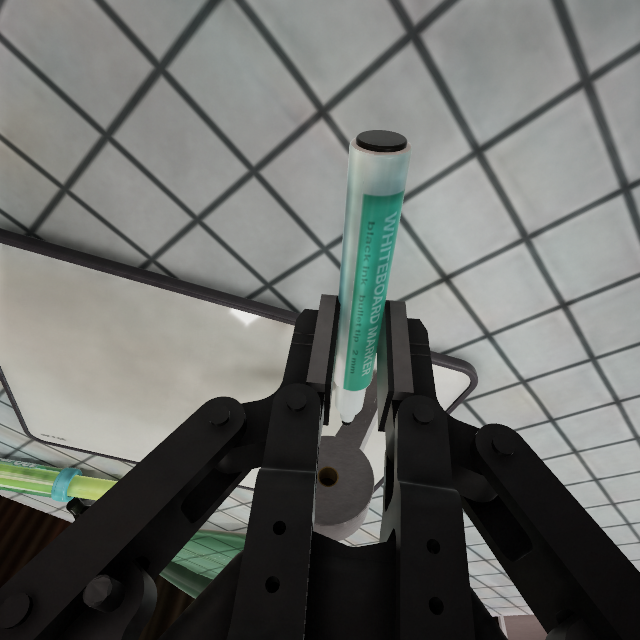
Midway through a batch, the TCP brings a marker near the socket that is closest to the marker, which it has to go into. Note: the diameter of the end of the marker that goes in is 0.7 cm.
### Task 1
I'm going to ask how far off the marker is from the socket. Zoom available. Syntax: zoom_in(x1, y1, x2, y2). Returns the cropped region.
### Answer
zoom_in(260, 370, 390, 500)
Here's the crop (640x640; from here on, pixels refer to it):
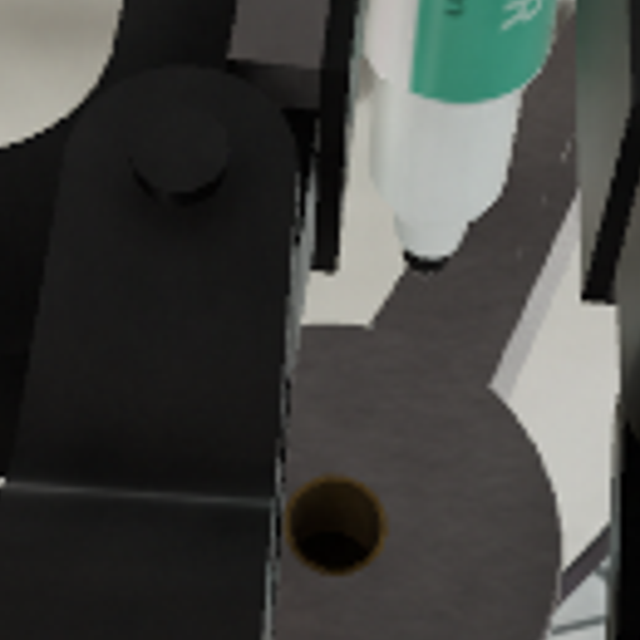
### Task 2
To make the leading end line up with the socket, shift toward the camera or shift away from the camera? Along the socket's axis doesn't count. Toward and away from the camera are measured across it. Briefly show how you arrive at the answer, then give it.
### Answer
Leading end at [423, 271], socket at [335, 524]
Gap along the axis ≈ 22.1 mm
Pushed straight in, it lands at [407, 393]
Its miss has a component of 140.1 px away from the camera
Scale that way ≈ 9.76 px/mm
Offset = 140.1 / 9.76 = 14.4 mm
Answer: Toward
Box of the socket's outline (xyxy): [289, 480, 381, 569]
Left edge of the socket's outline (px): [289, 517]
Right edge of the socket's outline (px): [381, 531]
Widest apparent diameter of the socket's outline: 93 px
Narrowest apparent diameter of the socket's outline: 88 px
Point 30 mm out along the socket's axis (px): [350, 359]
